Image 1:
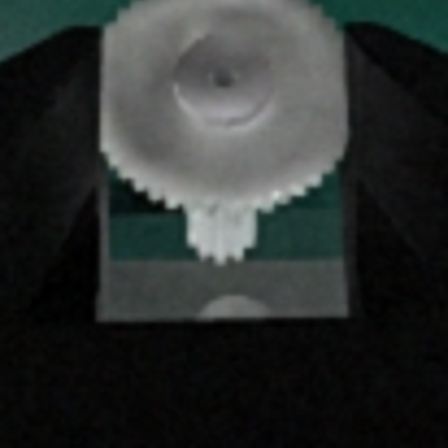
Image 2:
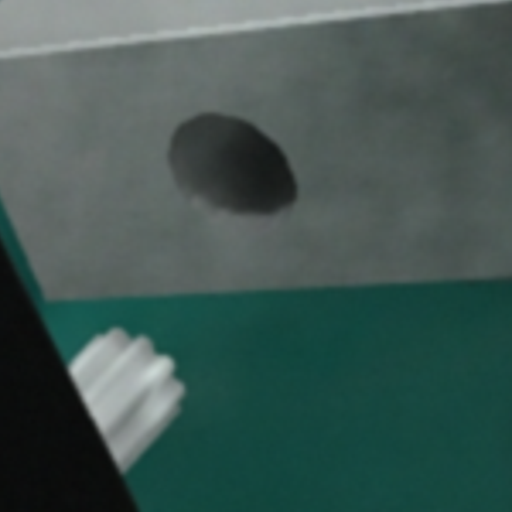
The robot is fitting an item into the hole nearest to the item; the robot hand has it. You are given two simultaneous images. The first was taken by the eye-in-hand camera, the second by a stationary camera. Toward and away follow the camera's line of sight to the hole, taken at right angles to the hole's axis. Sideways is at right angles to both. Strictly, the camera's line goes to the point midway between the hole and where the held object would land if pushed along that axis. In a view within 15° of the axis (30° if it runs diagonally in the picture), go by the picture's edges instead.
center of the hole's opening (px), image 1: [234, 334]
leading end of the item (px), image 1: [221, 233]
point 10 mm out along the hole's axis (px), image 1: [226, 291]
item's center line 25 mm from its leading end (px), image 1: [223, 91]
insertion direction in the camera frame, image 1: [0.05, 0.45, 0.89]
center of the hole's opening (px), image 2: [231, 174]
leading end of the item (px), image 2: [137, 374]
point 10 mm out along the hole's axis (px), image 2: [148, 272]
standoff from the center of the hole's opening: 0.0144 m
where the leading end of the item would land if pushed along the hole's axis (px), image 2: [257, 228]
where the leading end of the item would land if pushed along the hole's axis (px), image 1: [233, 299]
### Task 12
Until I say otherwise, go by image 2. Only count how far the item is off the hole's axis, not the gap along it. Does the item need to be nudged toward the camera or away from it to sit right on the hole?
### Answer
Toward it
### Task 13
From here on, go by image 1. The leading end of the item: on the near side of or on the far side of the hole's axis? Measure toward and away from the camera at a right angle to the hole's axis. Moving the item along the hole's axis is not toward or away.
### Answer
far side
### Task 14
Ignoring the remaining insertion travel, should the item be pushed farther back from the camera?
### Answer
No.
